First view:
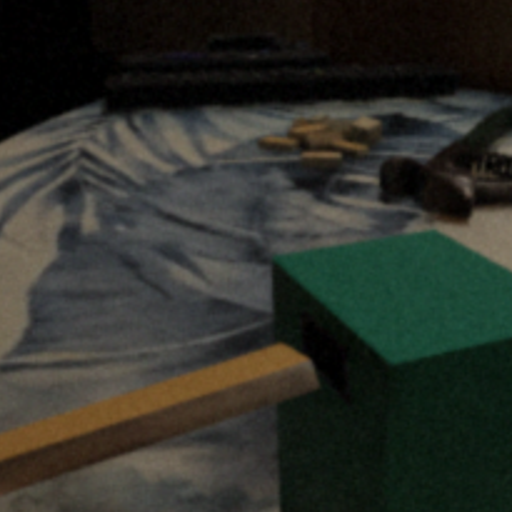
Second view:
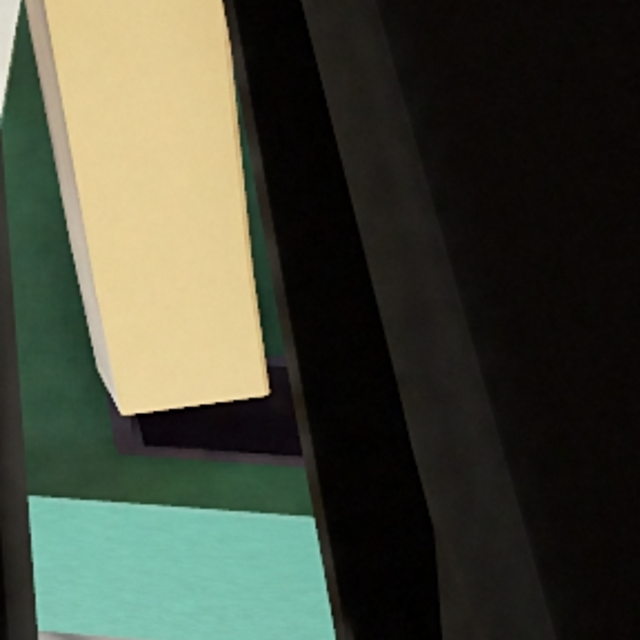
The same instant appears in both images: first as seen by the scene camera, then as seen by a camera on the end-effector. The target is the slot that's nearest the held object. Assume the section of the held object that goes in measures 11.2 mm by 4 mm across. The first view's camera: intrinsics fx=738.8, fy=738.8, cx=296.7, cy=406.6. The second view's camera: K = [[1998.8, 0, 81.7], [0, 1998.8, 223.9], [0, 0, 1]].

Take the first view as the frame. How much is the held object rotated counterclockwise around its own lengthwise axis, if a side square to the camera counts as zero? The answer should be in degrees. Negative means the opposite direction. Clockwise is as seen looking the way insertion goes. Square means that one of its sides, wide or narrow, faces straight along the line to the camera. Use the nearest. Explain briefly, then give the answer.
Across its leading end, its midline runs from (298, 350) to (304, 377)
Square to the camera, that would run from (296, 350) to (305, 377)
So it's rolled about 20° clockwise
So: -20
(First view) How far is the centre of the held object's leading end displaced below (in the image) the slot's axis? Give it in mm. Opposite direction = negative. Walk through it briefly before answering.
Leading end at (301, 363), slot at (325, 355)
Gap along the axis ≈ 4.5 mm
Pushed straight in, it lands at (330, 357)
Its miss has a component of 3.6 px down in the image
Scale that way ≈ 7.07 px/mm
Offset = 3.6 / 7.07 = 0.5 mm
So: +0.5
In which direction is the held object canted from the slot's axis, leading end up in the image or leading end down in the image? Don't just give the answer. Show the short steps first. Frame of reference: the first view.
Leading end at (301, 363)
30 mm back along its center line: (87, 435)
If it were straight, that would be at (81, 412)
The difference has a component of 24.0 px down in the image
At about 7.94 px/mm, that's 24.0 / 7.94 = 3.0 mm
Its rear end leans asin(3.0 / 30) = 6° that way, so its leading end points up in the image
So: up
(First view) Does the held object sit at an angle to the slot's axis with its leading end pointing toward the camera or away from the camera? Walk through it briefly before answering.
If it were straight, the held object would be seen about 70° from end-on
It's seen about 72° from end-on
Its rear end leans 72 - 70 = 2° away from the camera, so its leading end points toward the camera
So: toward
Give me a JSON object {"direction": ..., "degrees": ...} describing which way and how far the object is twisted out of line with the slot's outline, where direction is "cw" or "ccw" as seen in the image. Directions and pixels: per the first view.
{"direction": "ccw", "degrees": 12}
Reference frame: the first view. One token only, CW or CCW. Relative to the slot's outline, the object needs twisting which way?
CW
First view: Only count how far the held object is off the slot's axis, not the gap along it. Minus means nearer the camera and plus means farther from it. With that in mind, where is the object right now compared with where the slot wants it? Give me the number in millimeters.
-1.8 mm
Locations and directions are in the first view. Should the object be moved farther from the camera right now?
Yes
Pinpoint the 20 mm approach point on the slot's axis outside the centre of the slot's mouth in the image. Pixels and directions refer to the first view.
(189, 384)
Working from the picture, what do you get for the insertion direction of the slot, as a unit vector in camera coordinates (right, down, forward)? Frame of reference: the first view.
[0.92, -0.22, 0.33]
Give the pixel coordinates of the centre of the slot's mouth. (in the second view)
(214, 405)
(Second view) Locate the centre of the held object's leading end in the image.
(182, 383)
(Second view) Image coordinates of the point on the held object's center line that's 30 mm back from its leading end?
(132, 105)
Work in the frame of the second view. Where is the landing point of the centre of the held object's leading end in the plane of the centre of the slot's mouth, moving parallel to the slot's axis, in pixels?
(188, 410)
